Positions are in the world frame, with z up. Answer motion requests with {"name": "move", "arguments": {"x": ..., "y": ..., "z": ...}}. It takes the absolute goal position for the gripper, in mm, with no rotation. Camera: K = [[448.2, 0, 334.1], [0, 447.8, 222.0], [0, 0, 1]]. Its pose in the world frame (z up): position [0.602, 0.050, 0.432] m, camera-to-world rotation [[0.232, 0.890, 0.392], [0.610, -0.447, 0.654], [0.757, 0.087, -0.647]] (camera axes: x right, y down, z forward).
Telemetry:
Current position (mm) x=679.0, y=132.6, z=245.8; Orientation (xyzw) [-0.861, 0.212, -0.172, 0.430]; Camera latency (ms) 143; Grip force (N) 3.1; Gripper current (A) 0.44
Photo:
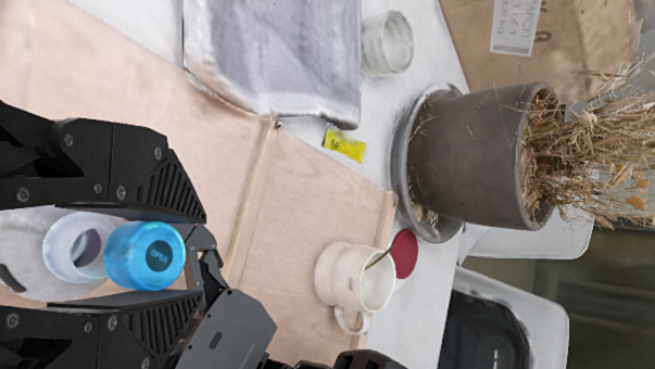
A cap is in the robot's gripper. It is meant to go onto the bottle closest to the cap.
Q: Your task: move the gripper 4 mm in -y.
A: {"name": "move", "arguments": {"x": 679.0, "y": 128.6, "z": 245.8}}
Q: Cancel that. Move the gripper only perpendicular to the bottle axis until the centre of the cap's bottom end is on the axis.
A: {"name": "move", "arguments": {"x": 672.1, "y": 121.4, "z": 245.8}}
